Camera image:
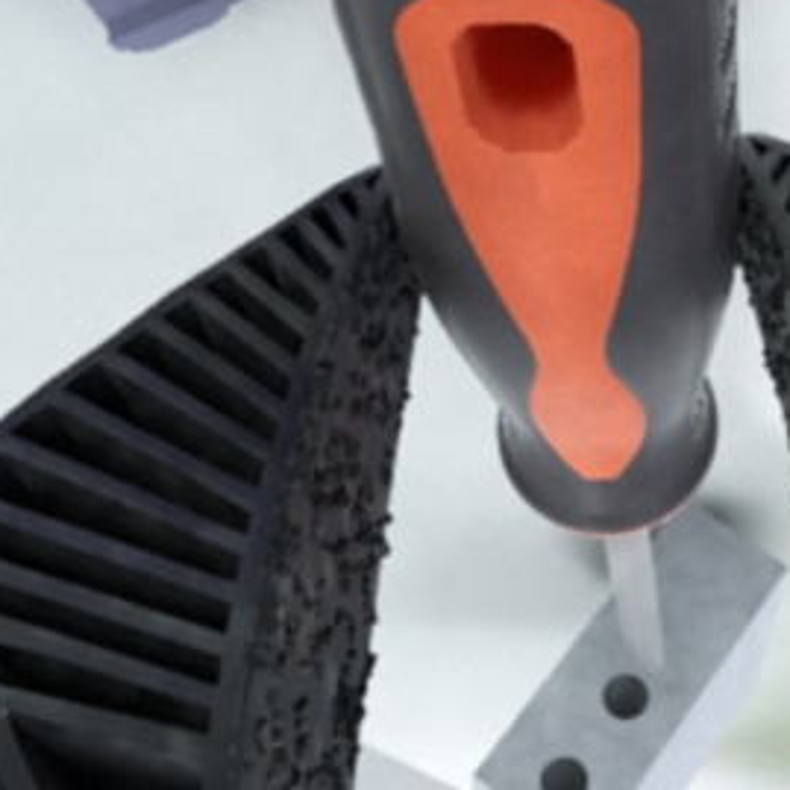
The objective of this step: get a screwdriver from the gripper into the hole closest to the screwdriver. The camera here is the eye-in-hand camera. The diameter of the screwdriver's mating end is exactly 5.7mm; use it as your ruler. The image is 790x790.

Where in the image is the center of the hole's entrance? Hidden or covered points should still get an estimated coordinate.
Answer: [625, 696]

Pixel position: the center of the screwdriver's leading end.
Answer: [648, 671]

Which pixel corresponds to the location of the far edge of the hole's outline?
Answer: [629, 673]

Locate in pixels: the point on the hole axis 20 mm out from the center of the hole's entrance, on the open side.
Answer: [632, 645]

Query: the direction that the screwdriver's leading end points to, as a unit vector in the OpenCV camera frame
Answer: [0.02, 0.57, 0.82]

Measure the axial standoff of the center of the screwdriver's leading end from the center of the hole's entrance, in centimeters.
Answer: 0.80 cm

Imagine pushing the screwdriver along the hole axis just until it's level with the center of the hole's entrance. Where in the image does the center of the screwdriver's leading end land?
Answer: [645, 691]

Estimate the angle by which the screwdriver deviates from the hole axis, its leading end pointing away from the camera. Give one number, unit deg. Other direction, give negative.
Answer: +8

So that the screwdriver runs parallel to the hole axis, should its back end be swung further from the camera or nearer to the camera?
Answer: Further

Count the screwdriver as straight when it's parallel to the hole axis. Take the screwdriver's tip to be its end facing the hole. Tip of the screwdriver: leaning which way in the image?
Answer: Right

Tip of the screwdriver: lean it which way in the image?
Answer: Left

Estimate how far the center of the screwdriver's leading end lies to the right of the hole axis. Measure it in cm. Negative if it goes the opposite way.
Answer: +0.30

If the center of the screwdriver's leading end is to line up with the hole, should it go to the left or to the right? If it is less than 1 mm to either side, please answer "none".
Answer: Left

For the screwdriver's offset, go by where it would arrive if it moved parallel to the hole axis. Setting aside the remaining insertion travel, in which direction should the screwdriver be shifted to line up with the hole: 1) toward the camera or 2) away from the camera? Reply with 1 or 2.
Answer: 1

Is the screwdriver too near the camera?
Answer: No
